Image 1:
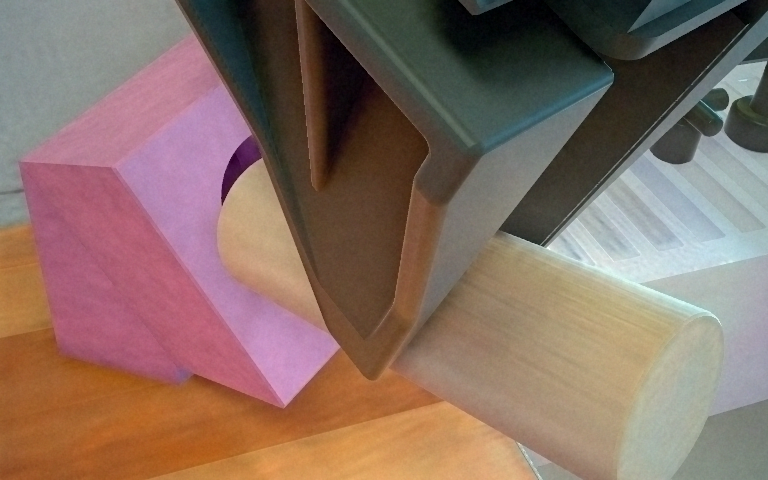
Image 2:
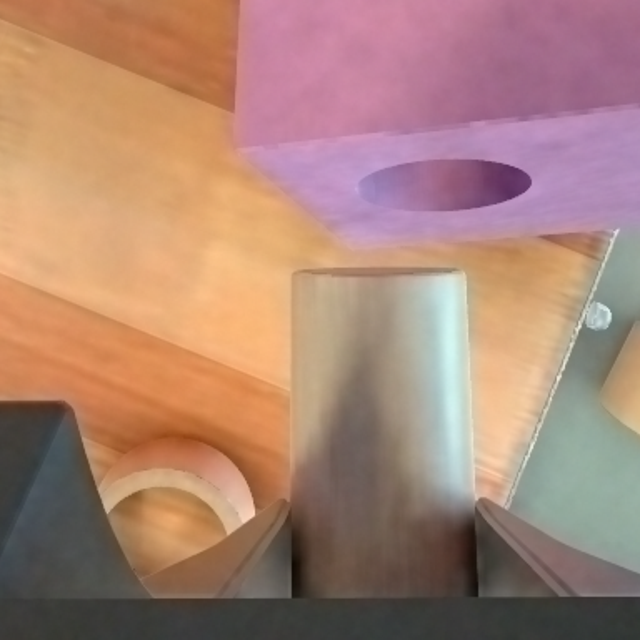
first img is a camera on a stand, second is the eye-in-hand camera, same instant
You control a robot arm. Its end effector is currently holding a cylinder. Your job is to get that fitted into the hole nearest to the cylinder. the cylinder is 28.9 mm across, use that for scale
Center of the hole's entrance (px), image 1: (281, 195)
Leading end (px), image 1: (274, 220)
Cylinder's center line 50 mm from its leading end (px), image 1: (462, 309)
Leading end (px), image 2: (377, 269)
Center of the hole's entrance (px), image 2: (443, 187)
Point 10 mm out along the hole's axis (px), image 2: (447, 245)
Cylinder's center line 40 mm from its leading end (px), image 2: (383, 538)
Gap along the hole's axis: 13.9 mm
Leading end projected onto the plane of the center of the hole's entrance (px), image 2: (375, 188)
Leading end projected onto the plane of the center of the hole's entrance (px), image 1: (237, 215)
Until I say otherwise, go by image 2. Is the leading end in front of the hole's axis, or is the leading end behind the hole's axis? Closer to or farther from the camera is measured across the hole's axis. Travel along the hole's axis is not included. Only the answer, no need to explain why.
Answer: In front
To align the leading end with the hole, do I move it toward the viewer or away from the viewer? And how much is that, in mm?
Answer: Away, 1.0 mm
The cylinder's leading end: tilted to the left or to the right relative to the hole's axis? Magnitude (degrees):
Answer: Right, 1°
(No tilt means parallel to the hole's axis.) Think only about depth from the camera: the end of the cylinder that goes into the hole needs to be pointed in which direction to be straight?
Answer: Away from the camera
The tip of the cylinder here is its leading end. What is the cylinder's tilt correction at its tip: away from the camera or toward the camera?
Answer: The tip needs 14° away from the camera.
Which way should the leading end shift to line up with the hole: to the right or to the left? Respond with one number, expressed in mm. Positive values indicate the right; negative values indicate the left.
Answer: +11.8
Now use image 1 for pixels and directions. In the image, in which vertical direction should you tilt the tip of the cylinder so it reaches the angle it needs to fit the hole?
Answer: Down
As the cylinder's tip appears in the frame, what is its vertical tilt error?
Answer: Tip tilted up
